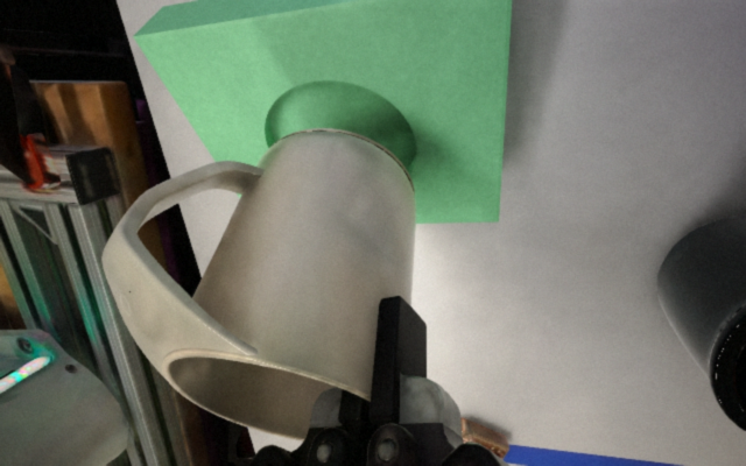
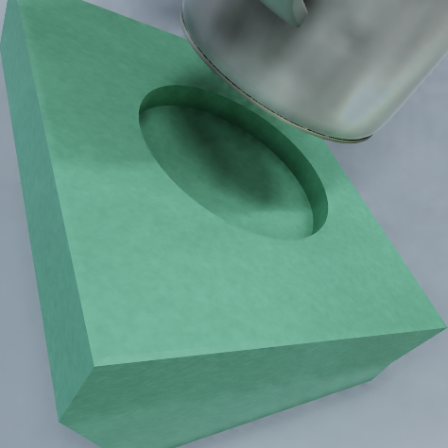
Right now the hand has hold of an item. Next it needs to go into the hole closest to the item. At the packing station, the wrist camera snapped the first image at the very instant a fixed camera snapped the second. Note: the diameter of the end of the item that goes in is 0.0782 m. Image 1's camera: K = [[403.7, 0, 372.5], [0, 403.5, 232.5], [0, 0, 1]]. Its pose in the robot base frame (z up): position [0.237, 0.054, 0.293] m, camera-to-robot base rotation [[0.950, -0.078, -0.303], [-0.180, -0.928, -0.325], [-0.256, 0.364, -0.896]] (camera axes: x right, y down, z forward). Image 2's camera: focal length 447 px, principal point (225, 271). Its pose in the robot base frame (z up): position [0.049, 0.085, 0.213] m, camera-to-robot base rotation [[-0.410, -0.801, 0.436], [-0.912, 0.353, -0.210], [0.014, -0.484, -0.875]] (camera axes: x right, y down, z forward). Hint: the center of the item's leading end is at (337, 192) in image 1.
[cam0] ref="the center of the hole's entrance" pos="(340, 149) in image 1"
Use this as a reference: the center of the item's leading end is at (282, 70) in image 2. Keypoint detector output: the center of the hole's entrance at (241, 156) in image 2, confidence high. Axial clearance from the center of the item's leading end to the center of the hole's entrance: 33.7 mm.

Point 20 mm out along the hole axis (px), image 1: (333, 175)
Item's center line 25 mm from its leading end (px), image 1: (327, 231)
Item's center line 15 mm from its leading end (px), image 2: (307, 27)
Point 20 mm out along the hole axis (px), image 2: (269, 114)
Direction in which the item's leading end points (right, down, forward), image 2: [-0.45, 0.60, 0.66]
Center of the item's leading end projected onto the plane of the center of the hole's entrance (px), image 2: (233, 146)
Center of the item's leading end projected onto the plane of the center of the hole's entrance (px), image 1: (349, 146)

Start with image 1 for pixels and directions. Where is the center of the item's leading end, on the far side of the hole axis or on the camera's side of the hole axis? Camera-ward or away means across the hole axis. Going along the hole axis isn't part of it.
Camera's side

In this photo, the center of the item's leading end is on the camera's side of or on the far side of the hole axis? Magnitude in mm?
3.7 mm to the camera's side

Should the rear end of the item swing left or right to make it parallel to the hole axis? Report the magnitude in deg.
0°

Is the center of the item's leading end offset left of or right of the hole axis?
Right

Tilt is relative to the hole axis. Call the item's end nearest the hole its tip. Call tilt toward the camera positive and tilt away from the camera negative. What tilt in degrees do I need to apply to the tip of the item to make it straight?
+2°

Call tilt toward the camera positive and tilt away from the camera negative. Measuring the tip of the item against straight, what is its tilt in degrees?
-2°

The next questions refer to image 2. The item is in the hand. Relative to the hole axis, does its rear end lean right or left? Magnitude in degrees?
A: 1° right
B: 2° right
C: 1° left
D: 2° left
D

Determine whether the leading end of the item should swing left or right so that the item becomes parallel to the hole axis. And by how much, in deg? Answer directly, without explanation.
2° left

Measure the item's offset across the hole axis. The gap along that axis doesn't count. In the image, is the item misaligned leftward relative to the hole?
Yes

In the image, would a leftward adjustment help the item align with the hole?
No
